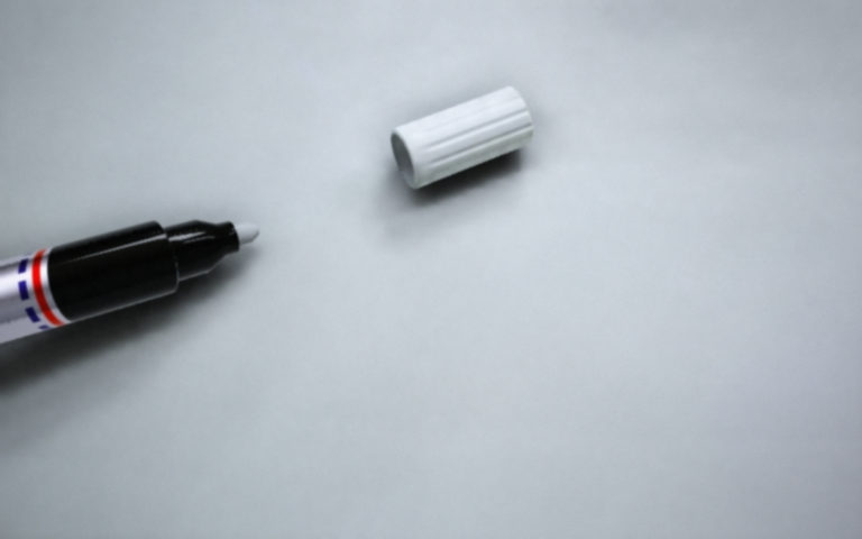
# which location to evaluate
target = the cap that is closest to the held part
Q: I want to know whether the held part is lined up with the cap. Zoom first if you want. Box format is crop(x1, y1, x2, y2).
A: crop(140, 0, 600, 460)
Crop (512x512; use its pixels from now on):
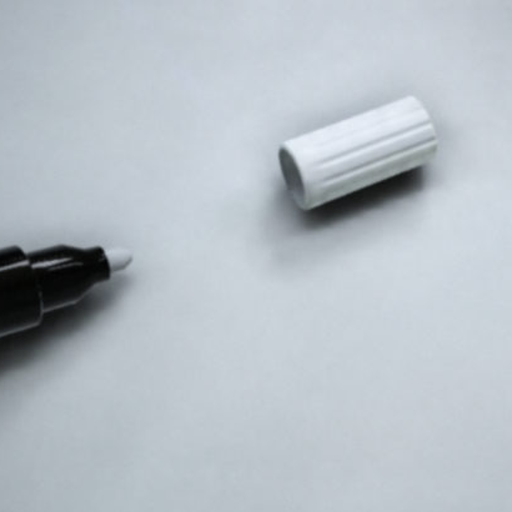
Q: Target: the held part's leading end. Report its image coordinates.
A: (132, 254)
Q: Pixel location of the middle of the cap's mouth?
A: (292, 177)
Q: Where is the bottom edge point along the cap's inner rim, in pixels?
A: (303, 206)
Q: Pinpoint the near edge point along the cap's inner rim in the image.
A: (299, 174)
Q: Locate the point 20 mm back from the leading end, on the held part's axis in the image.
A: (31, 283)
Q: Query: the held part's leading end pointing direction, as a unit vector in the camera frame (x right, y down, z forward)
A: [0.87, -0.27, 0.41]
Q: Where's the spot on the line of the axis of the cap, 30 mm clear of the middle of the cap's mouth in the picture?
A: (145, 233)
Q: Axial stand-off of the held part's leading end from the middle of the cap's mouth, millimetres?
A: 33.6 mm
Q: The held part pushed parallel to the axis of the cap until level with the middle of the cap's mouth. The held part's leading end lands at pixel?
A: (297, 191)
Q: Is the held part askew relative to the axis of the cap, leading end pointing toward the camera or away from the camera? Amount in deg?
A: Away, 10 degrees
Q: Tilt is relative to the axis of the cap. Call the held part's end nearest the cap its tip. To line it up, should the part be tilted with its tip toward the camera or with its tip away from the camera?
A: Tilt it 10° with its tip toward the camera.
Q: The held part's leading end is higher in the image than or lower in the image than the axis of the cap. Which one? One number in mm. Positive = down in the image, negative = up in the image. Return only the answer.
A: +2.9
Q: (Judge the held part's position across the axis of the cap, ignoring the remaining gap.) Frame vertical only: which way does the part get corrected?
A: Toward the top
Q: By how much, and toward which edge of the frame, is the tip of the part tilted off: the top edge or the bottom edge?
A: 5° toward the bottom edge
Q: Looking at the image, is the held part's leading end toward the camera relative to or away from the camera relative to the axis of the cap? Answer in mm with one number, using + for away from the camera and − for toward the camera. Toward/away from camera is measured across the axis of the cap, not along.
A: +0.7
